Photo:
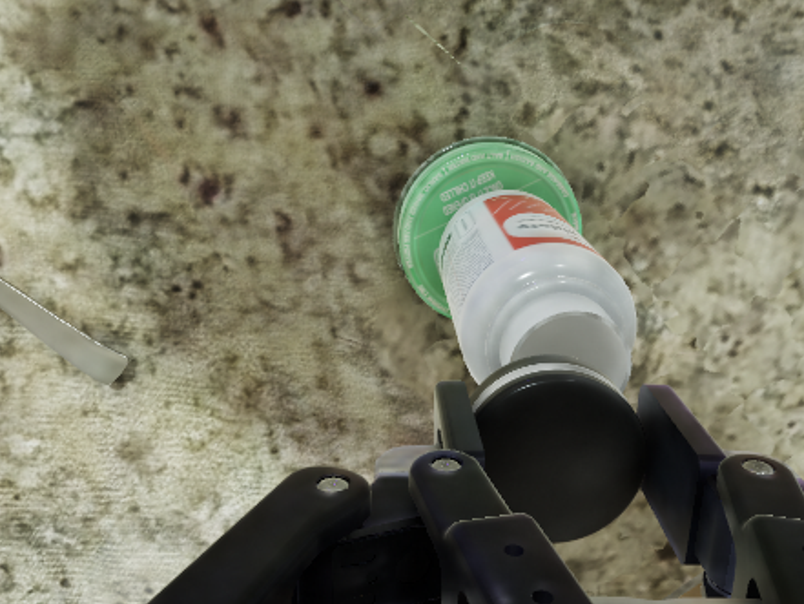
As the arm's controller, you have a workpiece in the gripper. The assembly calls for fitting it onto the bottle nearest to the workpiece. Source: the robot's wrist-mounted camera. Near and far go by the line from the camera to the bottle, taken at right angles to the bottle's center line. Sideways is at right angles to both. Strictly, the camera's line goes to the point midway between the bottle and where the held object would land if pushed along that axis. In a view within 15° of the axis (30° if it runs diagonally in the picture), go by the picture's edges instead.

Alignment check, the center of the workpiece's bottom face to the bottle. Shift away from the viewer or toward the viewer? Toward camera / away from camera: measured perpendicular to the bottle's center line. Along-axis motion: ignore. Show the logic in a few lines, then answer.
Leading end at (544, 434), bottle at (570, 369)
Gap along the axis ≈ 19.3 mm
Pushed straight on, it lands at (527, 396)
Its miss has a component of 5.3 px away from the viewer
Scale that way ≈ 3.48 px/mm
Offset = 5.3 / 3.48 = 1.5 mm
Answer: Toward

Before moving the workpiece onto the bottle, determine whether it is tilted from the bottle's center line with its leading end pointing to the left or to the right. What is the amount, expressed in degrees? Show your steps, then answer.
Leading end at (544, 434)
10 mm back along its center line: (552, 455)
If it were straight, that would be at (554, 458)
The difference has a component of 0.6 px to the left
At about 4.6 px/mm, that's 0.6 / 4.6 = 0.1 mm
Its rear end leans asin(0.1 / 10) = 1° that way, so its leading end points to the right
Answer: 1° right

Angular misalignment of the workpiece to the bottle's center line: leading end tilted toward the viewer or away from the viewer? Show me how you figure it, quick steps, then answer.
Leading end at (544, 434)
10 mm back along its center line: (552, 455)
If it were straight, that would be at (554, 458)
The difference has a component of 3.6 px toward the viewer
At about 3.91 px/mm, that's 3.6 / 3.91 = 0.9 mm
Its rear end leans asin(0.9 / 10) = 5° that way, so its leading end points away from the viewer
Answer: Away

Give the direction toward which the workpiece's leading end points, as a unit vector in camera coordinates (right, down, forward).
[-0.02, -0.28, 0.96]

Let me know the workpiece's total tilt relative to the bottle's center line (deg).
5
